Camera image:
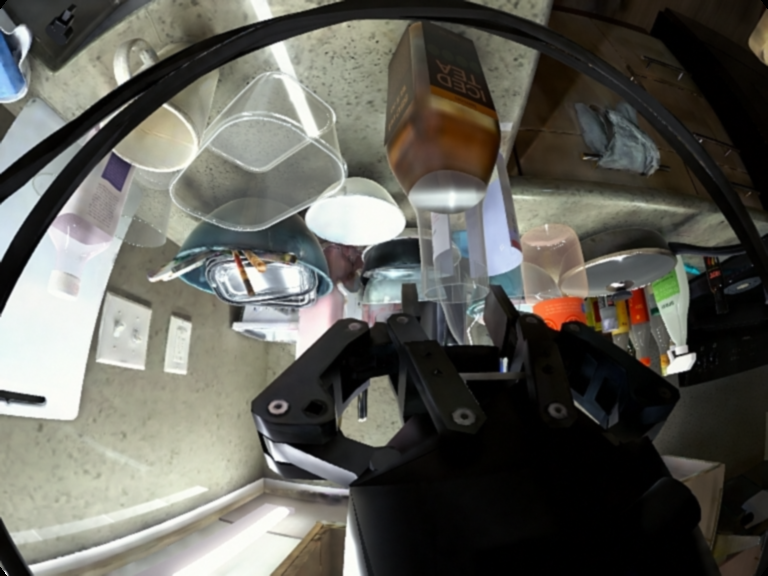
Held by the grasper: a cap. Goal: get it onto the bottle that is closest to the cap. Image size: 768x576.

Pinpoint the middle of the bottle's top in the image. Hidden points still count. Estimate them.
(455, 294)
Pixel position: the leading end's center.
(456, 349)
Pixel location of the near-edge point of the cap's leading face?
(456, 344)
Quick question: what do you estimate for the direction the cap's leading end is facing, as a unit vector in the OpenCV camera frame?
[0.03, -0.96, 0.28]
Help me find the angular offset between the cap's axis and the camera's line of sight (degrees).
85
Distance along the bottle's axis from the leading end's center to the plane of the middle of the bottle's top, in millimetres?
29.2 mm
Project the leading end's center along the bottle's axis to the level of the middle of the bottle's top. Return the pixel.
(454, 290)
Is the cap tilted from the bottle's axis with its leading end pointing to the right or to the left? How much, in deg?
1° right
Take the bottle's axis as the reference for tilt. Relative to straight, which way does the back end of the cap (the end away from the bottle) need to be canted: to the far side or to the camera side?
Camera side
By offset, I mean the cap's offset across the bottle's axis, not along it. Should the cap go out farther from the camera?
Yes
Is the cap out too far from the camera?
No
